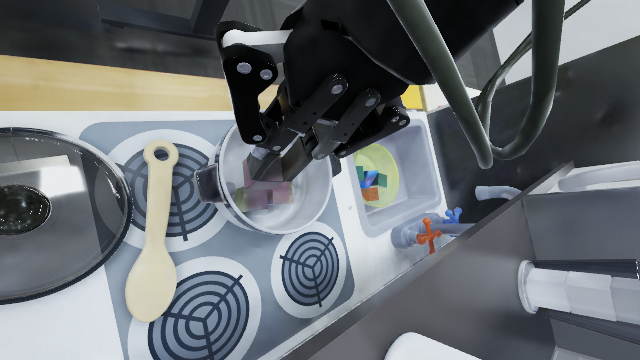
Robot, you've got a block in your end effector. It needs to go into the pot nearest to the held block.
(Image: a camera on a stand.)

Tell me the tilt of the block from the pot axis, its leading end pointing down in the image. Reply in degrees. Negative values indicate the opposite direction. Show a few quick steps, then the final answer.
Leading end at (257, 175)
20 mm back along its center line: (266, 168)
If it were straight, that would be at (267, 172)
The difference has a component of 3.2 px up in the image
At about 1.21 px/mm, that's 3.2 / 1.21 = 2.6 mm
Its rear end leans asin(2.6 / 20) = 7° that way, so its leading end points down in the image
So: 7
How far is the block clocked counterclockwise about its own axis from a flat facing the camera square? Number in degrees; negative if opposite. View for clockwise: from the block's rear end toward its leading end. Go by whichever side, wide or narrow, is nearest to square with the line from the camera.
-35
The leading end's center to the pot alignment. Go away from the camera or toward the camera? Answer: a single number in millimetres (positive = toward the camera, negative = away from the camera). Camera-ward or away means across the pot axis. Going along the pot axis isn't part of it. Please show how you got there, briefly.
Leading end at (257, 175), pot at (284, 170)
Gap along the axis ≈ 5.7 mm
Pushed straight in, it lands at (254, 176)
Its miss has a component of 30.4 px toward the camera
Scale that way ≈ 0.94 px/mm
Offset = 30.4 / 0.94 = 32.3 mm
So: -32.3
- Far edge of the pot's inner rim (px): (326, 154)
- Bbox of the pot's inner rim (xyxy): [223, 111, 330, 231]
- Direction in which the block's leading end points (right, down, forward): [-0.59, 0.28, 0.76]
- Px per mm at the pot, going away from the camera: 0.9
